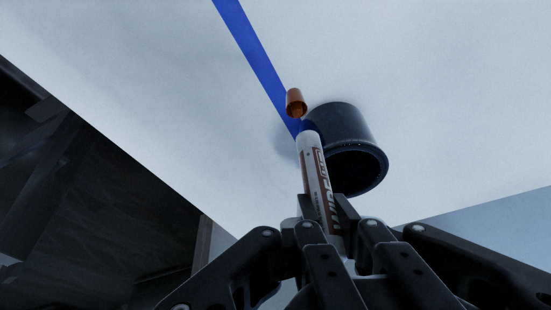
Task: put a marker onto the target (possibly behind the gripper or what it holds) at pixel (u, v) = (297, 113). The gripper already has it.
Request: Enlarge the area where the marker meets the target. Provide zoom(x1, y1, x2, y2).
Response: zoom(250, 80, 350, 180)
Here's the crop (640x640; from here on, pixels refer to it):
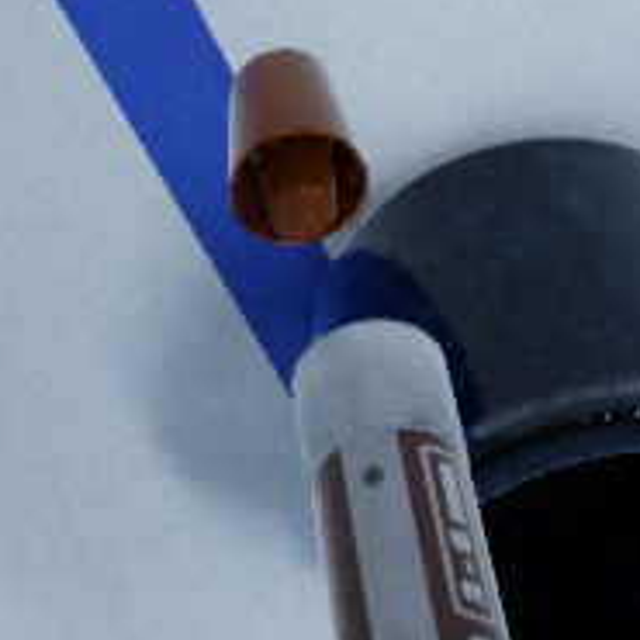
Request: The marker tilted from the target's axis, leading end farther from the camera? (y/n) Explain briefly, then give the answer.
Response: Leading end at [368, 375]
30 mm back along its center line: [407, 574]
If it were straight, that would be at [407, 567]
The difference has a component of 7.9 px farther from the camera
At about 6.25 px/mm, that's 7.9 / 6.25 = 1.3 mm
Its tail end leans asin(1.3 / 30) = 2° that way, so its leading end points closer to the camera
Answer: No
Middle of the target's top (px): [303, 214]
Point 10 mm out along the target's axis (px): [311, 261]
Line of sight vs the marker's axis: 45°
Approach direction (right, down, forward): [-0.05, -0.71, 0.70]
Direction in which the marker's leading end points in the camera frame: [-0.06, -0.74, 0.67]
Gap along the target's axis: 33.3 mm
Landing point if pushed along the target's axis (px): [334, 204]
